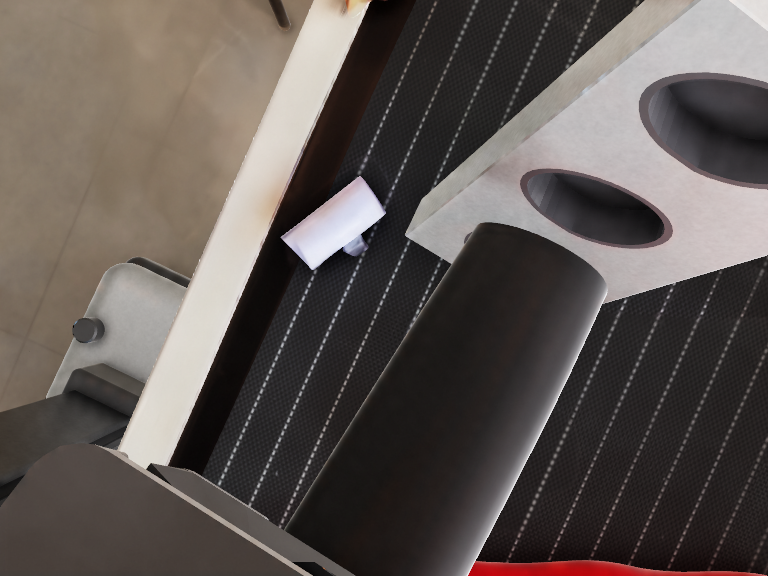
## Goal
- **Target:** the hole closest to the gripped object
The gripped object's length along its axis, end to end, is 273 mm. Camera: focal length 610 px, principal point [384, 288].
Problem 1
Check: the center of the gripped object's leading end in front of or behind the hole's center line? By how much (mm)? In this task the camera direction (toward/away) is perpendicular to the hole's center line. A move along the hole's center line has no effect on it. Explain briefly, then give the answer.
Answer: Leading end at [540, 259], hole at [592, 209]
Gap along the axis ≈ 25.5 mm
Pushed straight in, it lands at [565, 195]
Its miss has a component of 6.1 px toward the viewer
Scale that way ≈ 1.79 px/mm
Offset = 6.1 / 1.79 = 3.4 mm
Answer: In front, 3.4 mm

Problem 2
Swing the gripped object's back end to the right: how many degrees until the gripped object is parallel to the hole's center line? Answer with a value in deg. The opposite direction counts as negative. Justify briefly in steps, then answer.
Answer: Leading end at [540, 259]
50 mm back along its center line: [464, 396]
If it were straight, that would be at [484, 406]
The difference has a component of 22.4 px to the left
At about 3.62 px/mm, that's 22.4 / 3.62 = 6.2 mm
Its back end leans asin(6.2 / 50) = 7° that way, so its leading end points to the right
Answer: 7
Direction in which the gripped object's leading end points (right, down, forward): [0.52, -0.79, 0.33]
